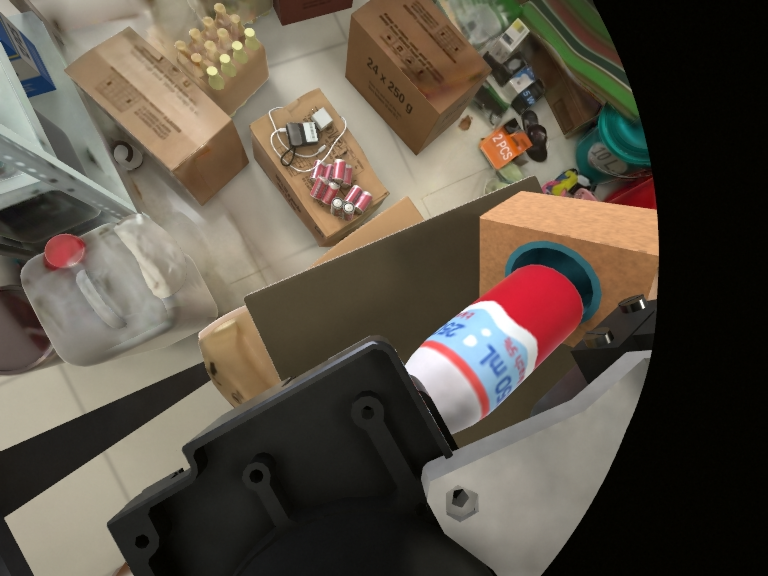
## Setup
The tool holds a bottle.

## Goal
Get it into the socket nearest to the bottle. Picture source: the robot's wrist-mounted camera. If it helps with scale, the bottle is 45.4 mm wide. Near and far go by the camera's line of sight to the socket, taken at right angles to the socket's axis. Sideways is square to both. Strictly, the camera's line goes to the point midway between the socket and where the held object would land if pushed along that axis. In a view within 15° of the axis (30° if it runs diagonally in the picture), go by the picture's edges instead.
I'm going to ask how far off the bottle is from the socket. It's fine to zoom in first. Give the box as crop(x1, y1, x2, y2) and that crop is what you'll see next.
crop(340, 200, 610, 470)
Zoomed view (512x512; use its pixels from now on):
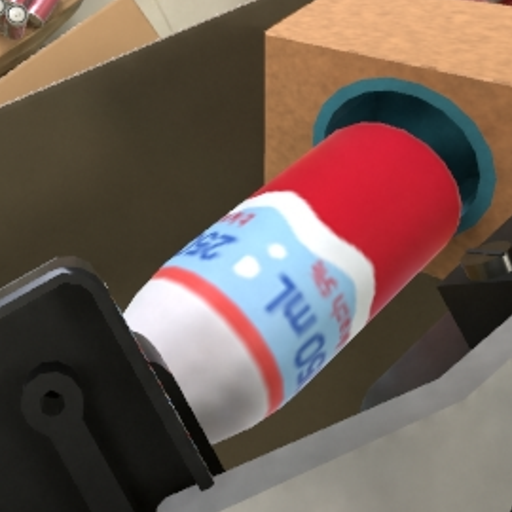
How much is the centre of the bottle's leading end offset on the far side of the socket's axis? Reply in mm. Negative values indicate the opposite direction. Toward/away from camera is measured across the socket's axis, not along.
5
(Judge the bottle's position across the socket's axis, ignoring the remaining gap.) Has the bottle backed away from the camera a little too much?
Yes
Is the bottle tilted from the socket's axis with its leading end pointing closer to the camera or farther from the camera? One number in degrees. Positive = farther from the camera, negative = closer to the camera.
-6.4
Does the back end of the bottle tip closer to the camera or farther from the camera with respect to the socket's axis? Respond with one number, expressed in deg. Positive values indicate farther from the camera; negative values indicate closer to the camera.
6.4
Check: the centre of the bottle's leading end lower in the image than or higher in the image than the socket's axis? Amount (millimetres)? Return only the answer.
4 mm lower
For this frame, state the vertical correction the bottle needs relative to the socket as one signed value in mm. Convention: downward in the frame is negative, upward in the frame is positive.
+4 mm
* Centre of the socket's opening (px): (395, 162)
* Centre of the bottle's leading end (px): (391, 183)
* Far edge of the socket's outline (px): (353, 203)
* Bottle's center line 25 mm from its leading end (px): (342, 225)
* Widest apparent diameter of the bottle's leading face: 150 px
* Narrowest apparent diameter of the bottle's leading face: 101 px
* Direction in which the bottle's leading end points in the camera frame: [0.76, -0.49, 0.42]
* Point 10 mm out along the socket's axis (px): (379, 177)
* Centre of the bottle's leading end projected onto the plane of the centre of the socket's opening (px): (395, 179)
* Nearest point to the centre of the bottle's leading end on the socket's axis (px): (391, 165)
